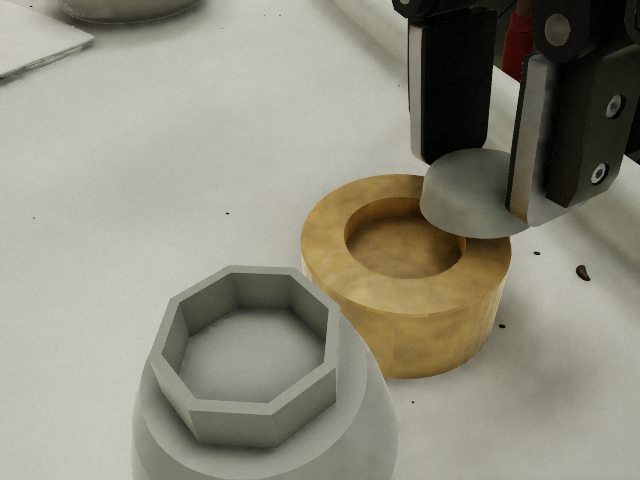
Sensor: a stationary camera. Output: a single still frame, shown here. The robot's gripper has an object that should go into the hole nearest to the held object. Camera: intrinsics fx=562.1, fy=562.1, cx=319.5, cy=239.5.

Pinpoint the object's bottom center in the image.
[478, 204]

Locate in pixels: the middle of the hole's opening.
[404, 234]

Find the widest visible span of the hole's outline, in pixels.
122

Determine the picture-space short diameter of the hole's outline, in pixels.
82

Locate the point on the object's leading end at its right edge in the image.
[540, 208]

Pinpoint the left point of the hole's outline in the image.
[345, 226]

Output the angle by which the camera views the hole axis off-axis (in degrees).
48

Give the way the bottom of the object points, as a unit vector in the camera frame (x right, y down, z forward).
[0.08, 0.81, 0.58]

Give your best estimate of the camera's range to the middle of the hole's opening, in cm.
14.5 cm

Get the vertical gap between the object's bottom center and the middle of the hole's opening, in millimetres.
4.5

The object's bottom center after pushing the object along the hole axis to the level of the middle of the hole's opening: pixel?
[475, 218]

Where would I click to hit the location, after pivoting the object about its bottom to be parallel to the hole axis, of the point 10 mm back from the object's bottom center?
[484, 173]

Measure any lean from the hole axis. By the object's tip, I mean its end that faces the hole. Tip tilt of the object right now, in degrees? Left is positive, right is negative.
-5°

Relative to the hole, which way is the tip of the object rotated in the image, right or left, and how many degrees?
Right, 5 degrees

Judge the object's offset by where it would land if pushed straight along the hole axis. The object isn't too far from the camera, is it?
Yes, it is.

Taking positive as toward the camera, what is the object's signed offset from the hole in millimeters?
-10.4 mm

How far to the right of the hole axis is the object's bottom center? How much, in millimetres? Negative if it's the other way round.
17.3

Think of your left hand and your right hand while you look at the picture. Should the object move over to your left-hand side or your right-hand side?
It should move over to the left-hand side.

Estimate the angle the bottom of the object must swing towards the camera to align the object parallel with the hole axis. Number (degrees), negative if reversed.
-6

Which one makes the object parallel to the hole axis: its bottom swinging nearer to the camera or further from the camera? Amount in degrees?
6° further
